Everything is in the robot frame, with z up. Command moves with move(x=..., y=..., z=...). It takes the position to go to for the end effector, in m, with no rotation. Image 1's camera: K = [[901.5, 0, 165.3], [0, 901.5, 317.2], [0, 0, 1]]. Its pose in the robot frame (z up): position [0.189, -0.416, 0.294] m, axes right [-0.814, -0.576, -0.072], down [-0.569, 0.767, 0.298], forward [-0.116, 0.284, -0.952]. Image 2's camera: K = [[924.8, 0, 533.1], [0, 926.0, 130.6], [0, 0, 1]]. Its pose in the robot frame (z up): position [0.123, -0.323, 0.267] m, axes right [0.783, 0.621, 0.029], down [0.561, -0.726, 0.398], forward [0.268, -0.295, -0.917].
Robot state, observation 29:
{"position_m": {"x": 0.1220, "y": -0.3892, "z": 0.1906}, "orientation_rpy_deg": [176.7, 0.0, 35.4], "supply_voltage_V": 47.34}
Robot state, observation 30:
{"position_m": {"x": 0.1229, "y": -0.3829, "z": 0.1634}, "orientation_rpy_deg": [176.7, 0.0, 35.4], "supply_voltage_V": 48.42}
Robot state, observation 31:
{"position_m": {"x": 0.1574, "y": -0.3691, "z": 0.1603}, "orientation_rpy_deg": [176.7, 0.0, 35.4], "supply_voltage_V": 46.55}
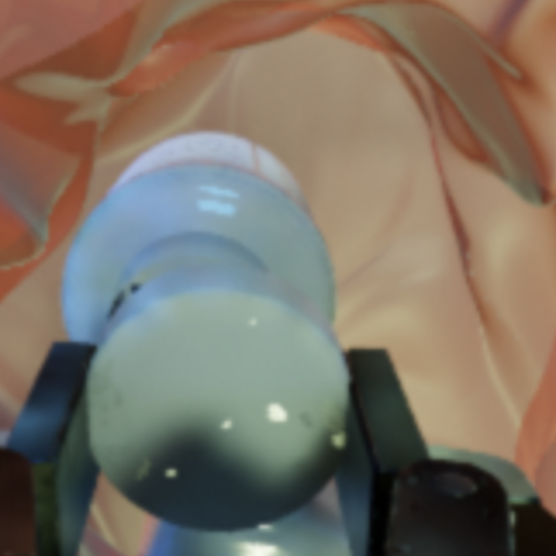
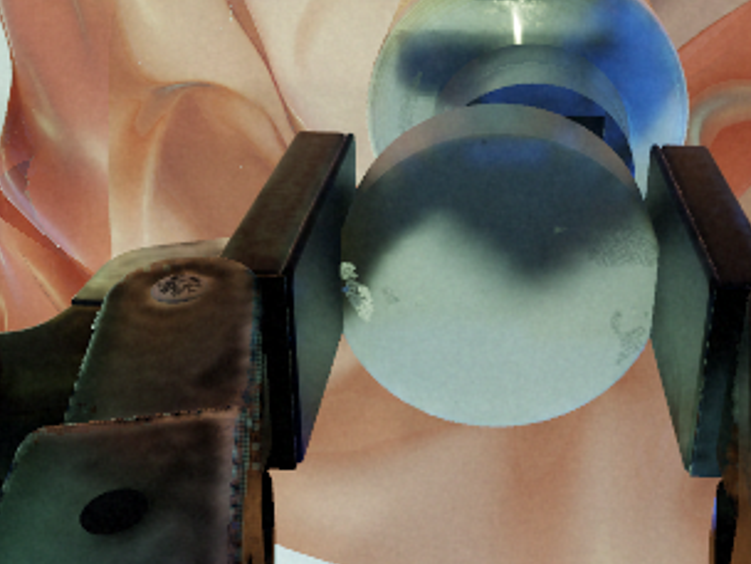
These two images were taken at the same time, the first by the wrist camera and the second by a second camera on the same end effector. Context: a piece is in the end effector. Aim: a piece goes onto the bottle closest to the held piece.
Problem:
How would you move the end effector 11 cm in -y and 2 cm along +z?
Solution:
move(x=0.1574, y=-0.4791, z=0.1803)
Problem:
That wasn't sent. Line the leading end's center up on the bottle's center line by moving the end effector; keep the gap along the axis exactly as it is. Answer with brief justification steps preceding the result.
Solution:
Now at {"x": 0.1574, "y": -0.3691, "z": 0.1603}
Move by {"x": 0.0040, "y": 0.0027, "z": 0.0000}
x: 0.1574 + 0.0040 = 0.1614
y: -0.3691 + 0.0027 = -0.3664
z: 0.1603 + 0.0000 = 0.1603
Final answer: move(x=0.1614, y=-0.3664, z=0.1603)
